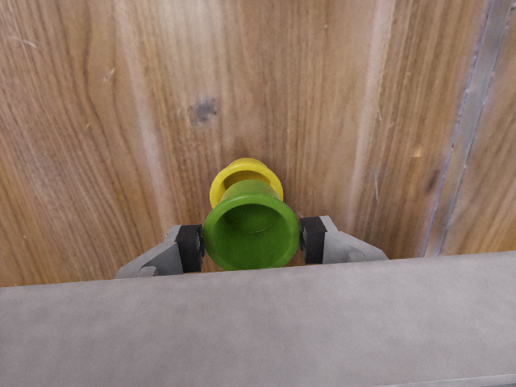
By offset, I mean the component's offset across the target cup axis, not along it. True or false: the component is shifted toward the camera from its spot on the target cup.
True
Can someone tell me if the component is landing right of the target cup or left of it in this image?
It's landing right of it.
